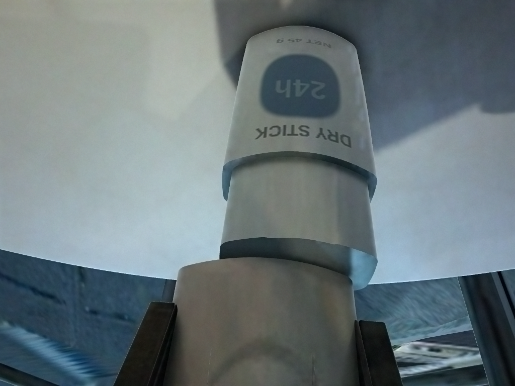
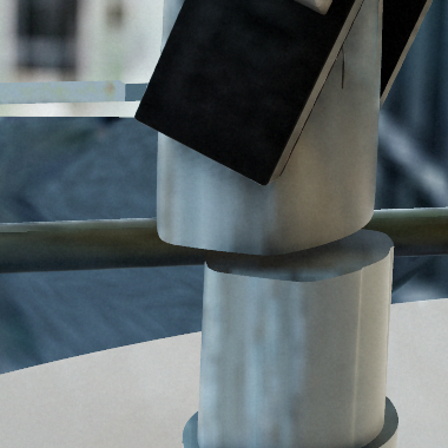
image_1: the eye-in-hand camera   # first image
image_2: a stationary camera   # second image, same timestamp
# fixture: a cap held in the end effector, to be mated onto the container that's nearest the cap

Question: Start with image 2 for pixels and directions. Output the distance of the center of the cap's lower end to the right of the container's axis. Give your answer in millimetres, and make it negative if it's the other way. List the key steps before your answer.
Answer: Leading end at (267, 217), container at (301, 247)
Gap along the axis ≈ 2.3 mm
Pushed straight on, it lands at (266, 232)
Its miss has a component of 35.4 px left
Scale that way ≈ 6.74 px/mm
Offset = 35.4 / 6.74 = 5.3 mm
Answer: -5.3
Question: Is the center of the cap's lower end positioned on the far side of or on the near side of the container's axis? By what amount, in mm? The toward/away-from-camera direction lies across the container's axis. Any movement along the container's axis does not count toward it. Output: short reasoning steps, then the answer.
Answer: Image 2: leading end at (267, 217), container at (301, 247)
Image 1: leading end at (264, 288), container at (295, 267)
Let g be the gap along the axis, d the offset away from image 2's camera, and s the offset to the right in image 2
s ≈ -5.2 mm
In image 2 it looks 4.4 mm out along the axis: 0.97 g + 0.23 d = 4.4
In image 1 it looks -8.3 mm across the axis (right is positive): -0.98 d - 0.21 s = -8.3
Solving: g = 2.3 mm, d = 9.6 mm
Answer: far side, 9.6 mm
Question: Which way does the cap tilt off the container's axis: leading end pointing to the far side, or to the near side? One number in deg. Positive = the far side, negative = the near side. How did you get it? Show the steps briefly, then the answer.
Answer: Leading end at (267, 217)
10 mm back along its center line: (270, 151)
If it were straight, that would be at (270, 151)
The difference has a component of 0.3 px to the near side
At about 1.24 px/mm, that's 0.3 / 1.24 = 0.2 mm
Its tail end leans asin(0.2 / 10) = 1° that way, so its leading end points to the far side
Answer: 1
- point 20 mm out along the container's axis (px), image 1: (294, 344)
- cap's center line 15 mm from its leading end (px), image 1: (261, 343)
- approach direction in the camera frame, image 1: [0.08, -0.74, 0.67]
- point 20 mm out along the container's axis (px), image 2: (308, 112)
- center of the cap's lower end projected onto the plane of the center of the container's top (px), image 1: (264, 281)
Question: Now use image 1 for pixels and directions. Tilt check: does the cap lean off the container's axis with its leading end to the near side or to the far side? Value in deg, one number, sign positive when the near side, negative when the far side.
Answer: 0
